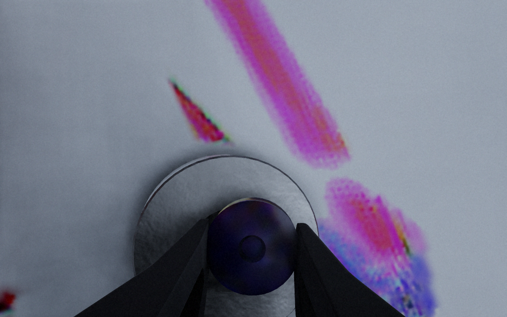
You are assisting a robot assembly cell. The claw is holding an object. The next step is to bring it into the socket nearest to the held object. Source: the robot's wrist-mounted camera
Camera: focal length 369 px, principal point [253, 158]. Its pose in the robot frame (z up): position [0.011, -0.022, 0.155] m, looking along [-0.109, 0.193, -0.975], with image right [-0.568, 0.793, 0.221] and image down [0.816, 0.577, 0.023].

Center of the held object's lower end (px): [252, 240]
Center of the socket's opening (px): [231, 250]
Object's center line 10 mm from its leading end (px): [252, 247]
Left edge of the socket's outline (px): [188, 252]
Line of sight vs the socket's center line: 18°
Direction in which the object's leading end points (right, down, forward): [0.02, 0.00, 1.00]
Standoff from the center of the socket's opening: 8.0 mm
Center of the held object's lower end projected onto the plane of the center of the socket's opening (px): [247, 234]
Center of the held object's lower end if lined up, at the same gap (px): [235, 257]
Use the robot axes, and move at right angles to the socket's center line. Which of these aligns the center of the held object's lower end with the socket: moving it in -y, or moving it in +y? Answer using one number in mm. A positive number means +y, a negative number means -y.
-1.6
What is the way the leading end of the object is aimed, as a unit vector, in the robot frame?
[-0.12, 0.21, -0.97]
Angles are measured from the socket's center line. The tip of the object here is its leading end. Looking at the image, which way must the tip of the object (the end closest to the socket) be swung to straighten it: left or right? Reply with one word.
left
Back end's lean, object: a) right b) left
b
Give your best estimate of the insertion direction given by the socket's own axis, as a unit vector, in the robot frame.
[0.00, 0.00, -1.00]
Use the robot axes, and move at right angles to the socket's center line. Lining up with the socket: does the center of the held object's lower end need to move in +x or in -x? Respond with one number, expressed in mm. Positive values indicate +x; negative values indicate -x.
7.4
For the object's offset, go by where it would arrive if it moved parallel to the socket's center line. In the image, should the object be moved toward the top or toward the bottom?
Bottom
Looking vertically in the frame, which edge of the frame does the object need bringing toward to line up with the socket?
The bottom edge
